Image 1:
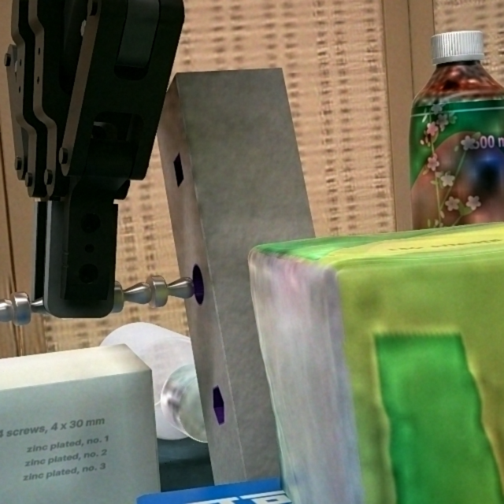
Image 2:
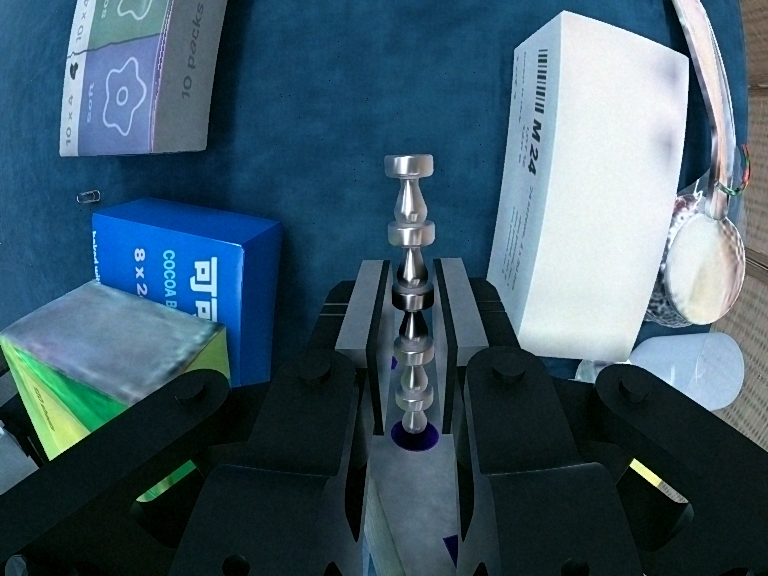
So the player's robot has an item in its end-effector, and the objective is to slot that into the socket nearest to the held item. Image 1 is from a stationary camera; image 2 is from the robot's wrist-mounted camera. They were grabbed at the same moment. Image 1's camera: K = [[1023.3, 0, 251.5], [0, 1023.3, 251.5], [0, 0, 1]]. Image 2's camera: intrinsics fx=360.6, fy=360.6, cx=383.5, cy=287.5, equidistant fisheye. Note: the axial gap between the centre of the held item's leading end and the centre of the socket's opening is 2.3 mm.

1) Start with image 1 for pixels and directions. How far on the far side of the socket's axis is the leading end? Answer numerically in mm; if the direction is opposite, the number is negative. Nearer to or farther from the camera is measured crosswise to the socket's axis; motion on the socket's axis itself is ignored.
-0.3

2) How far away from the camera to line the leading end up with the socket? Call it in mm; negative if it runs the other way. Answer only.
0.3

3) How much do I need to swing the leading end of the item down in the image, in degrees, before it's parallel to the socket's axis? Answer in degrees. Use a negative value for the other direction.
1

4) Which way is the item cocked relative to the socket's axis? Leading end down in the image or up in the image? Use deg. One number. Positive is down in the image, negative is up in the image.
-1

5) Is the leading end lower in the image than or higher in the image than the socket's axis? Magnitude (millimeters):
lower, 0.6 mm

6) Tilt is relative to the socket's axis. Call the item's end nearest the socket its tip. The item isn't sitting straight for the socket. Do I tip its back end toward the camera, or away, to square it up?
Away
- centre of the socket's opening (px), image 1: (198, 284)
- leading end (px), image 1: (192, 286)
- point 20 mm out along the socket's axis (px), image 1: (142, 290)
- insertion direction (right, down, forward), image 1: [0.95, -0.10, 0.31]
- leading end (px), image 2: (414, 427)
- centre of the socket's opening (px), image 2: (414, 434)
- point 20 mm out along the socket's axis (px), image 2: (422, 384)
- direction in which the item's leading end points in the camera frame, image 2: [0.05, 0.93, 0.36]
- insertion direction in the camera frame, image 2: [-0.06, 0.93, 0.37]
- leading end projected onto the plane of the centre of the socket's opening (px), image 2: (413, 433)
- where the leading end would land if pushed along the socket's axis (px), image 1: (198, 286)

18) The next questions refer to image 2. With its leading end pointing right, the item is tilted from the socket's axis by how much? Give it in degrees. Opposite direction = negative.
6

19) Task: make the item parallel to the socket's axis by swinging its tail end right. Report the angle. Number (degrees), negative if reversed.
6

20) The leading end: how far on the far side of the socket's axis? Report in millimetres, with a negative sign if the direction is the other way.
0.5
